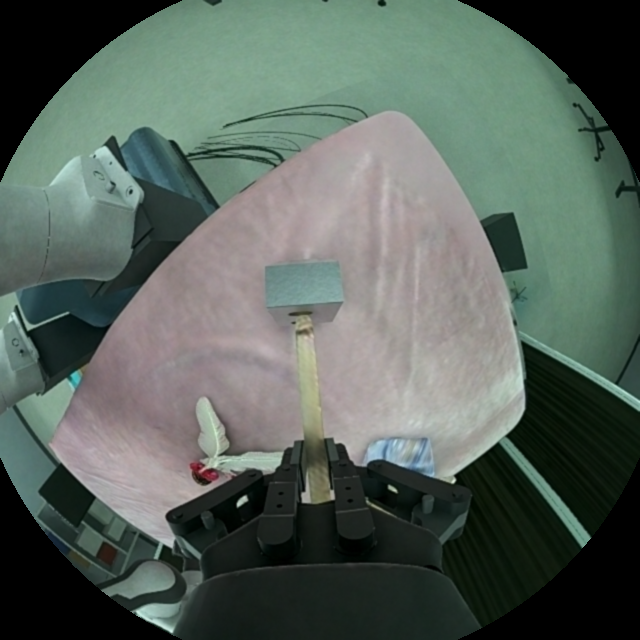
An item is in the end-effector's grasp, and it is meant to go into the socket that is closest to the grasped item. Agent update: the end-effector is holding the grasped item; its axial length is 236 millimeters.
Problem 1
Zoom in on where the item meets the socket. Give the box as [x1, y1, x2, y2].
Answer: [260, 290, 360, 390]
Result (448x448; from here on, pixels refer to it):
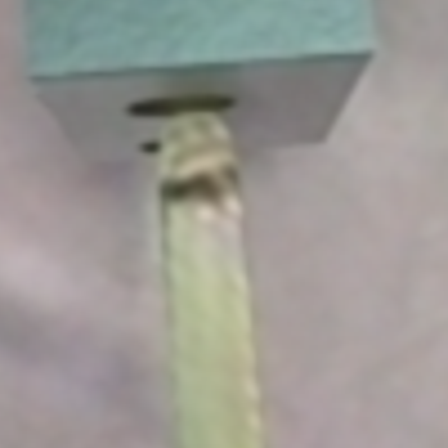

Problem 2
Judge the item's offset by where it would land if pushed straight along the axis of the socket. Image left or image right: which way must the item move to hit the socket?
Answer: Image left

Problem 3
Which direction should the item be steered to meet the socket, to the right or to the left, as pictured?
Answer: It should be steered to the left.

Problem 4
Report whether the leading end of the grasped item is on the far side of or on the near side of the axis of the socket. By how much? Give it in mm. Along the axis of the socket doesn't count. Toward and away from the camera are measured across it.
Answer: Unclear from this view: somewhere between 8.0 mm to the near side and 8.0 mm to the far side. I'd look again from closer, or from another side.

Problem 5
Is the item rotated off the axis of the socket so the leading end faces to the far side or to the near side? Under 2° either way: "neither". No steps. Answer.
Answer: Far side

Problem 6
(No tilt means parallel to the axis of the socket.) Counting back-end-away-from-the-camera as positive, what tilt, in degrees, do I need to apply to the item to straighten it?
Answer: 11 degrees

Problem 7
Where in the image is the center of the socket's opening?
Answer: [180, 106]

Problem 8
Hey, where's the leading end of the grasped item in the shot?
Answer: [193, 118]

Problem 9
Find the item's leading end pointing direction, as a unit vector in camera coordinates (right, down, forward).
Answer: [-0.10, -0.92, 0.38]

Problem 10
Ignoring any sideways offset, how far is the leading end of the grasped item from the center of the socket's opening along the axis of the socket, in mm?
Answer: 2.6 mm

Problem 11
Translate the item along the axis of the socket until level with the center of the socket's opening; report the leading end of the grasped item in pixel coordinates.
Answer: [192, 105]
